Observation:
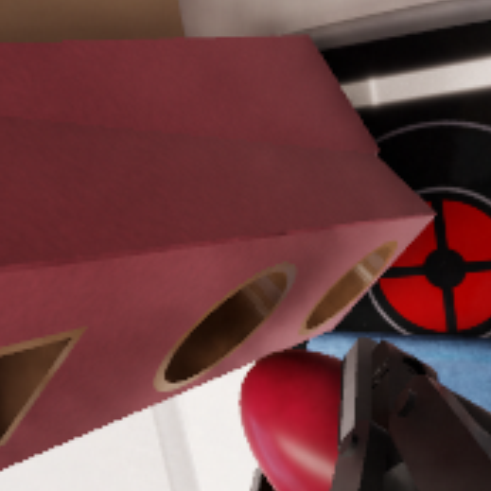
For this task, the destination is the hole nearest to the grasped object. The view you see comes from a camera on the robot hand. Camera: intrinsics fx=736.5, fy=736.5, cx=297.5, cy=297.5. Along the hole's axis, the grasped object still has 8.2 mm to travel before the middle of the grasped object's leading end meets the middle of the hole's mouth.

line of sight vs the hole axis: 75°
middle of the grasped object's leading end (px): [251, 366]
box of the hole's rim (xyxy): [164, 271, 287, 382]
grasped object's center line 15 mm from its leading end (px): [295, 405]
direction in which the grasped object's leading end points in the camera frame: [-0.75, -0.66, 0.08]
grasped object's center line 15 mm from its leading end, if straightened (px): [290, 409]

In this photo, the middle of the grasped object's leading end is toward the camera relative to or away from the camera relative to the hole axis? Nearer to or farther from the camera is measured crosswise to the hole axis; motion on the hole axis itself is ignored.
away

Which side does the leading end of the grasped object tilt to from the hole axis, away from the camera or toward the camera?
toward
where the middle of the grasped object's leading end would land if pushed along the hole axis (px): [230, 343]

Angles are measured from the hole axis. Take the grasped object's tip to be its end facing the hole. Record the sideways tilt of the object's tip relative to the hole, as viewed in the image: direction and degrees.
Left, 6°

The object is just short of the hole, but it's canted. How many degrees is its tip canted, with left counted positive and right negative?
+6°
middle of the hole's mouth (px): [228, 328]
